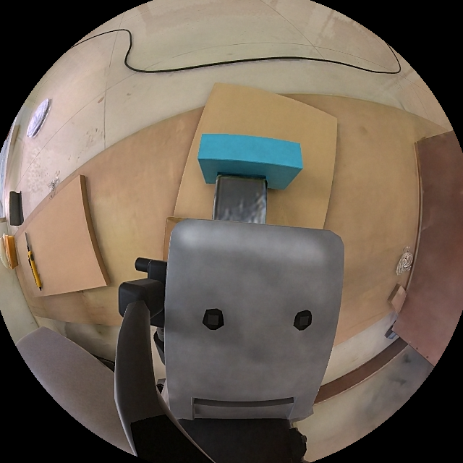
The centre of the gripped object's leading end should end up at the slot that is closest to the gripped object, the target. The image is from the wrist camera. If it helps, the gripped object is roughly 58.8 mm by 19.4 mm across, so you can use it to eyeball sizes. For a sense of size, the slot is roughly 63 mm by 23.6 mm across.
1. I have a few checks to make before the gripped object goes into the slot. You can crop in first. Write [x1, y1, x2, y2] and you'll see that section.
[200, 150, 310, 260]
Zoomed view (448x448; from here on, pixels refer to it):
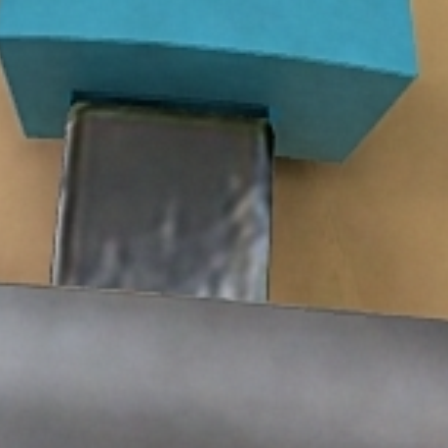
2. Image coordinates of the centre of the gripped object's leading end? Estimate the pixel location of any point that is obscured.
(171, 118)
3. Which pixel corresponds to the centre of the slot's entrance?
(171, 114)
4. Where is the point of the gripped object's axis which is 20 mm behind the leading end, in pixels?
(166, 183)
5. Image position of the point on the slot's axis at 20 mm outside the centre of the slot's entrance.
(168, 176)
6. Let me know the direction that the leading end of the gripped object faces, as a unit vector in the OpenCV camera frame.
[0.08, -0.99, 0.07]
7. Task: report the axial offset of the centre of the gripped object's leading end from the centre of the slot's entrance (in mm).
3.4 mm
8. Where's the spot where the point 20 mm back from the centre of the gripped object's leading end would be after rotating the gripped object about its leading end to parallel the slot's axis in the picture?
(167, 182)
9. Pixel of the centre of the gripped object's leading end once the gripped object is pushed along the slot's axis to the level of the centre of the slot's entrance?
(171, 108)
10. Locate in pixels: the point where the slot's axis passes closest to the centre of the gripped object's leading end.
(171, 124)
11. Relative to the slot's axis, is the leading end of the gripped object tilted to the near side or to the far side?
Near side
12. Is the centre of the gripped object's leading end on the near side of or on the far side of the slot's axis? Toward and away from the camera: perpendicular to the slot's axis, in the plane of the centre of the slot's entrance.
Near side
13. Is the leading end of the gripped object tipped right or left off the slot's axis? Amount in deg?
Right, 1 degree
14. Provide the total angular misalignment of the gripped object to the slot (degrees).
3 degrees
